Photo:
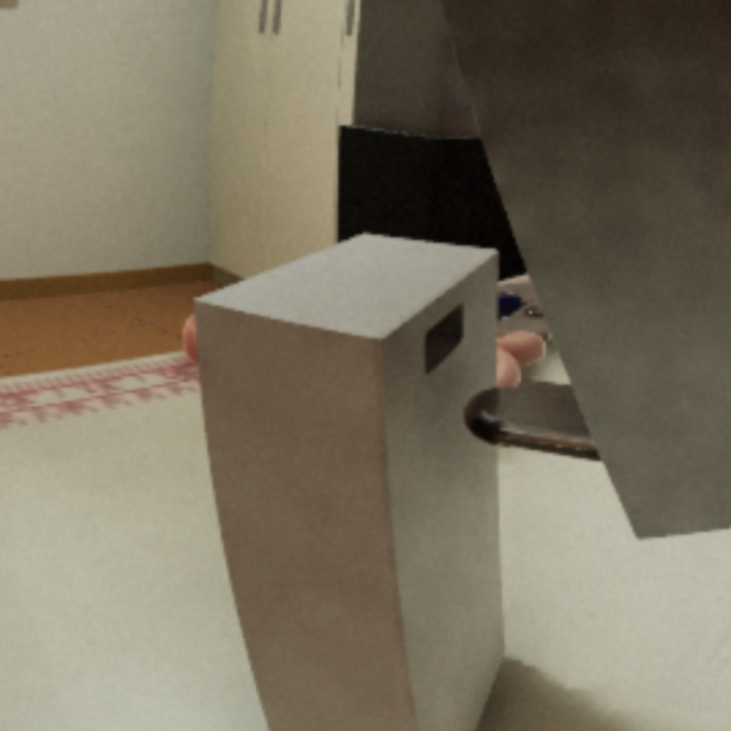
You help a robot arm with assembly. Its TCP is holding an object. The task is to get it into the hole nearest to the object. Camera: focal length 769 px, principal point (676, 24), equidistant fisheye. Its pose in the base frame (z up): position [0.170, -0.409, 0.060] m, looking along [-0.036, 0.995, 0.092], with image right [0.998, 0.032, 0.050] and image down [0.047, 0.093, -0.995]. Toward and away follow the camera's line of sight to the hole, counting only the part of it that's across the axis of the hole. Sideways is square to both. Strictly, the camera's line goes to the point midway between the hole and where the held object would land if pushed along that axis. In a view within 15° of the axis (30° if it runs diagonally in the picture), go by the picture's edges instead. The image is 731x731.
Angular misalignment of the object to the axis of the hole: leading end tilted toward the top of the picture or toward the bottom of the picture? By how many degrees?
1° up

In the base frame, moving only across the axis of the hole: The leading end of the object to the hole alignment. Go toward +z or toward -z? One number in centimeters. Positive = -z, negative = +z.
-0.66

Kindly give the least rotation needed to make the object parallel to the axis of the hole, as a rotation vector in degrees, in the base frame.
[0, -1, 0]

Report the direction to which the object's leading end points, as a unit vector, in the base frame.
[-1.00, 0.00, 0.02]

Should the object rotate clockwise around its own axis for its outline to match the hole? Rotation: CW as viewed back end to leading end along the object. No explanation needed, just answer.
Yes

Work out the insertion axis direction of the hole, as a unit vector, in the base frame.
[-1.00, 0.00, 0.00]

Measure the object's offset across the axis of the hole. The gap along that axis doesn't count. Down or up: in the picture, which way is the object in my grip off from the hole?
down

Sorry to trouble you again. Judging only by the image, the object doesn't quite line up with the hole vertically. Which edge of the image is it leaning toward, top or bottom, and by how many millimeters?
Bottom, 6.6 mm

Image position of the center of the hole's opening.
(445, 337)

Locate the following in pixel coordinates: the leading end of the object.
(465, 405)

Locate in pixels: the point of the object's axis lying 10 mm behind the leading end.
(563, 419)

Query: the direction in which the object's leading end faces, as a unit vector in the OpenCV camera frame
[-1.00, -0.07, 0.04]

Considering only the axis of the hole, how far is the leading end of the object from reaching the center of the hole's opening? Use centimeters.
0.25 cm

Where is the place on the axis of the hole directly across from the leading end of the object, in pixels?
(469, 341)

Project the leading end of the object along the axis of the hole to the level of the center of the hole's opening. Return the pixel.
(441, 401)

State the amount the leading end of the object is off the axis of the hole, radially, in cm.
0.68
